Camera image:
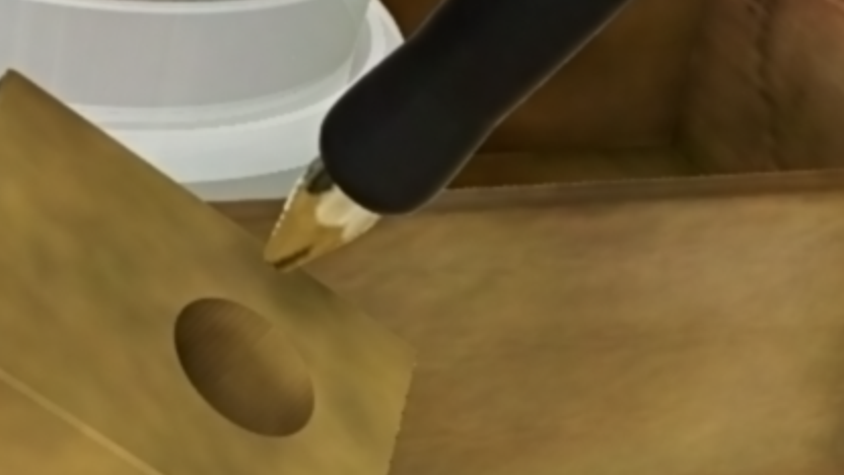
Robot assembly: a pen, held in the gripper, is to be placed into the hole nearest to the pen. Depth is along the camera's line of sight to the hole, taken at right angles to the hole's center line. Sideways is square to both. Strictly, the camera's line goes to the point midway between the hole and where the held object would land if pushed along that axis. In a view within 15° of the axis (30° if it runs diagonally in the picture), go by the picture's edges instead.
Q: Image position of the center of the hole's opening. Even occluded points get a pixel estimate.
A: (245, 366)
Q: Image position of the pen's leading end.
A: (275, 261)
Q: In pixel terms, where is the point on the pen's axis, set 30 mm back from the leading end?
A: (474, 58)
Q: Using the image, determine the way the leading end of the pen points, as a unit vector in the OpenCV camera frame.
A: [-0.64, 0.54, 0.55]
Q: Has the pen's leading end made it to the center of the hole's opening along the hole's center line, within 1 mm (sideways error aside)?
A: No
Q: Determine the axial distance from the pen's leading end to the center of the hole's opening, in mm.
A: 11.0 mm
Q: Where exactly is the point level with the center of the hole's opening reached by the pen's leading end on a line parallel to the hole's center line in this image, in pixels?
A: (208, 329)
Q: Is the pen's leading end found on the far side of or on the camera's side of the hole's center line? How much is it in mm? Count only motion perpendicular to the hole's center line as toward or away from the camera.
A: Far side, 0.1 mm
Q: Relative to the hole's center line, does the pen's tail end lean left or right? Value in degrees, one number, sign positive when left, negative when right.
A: 0
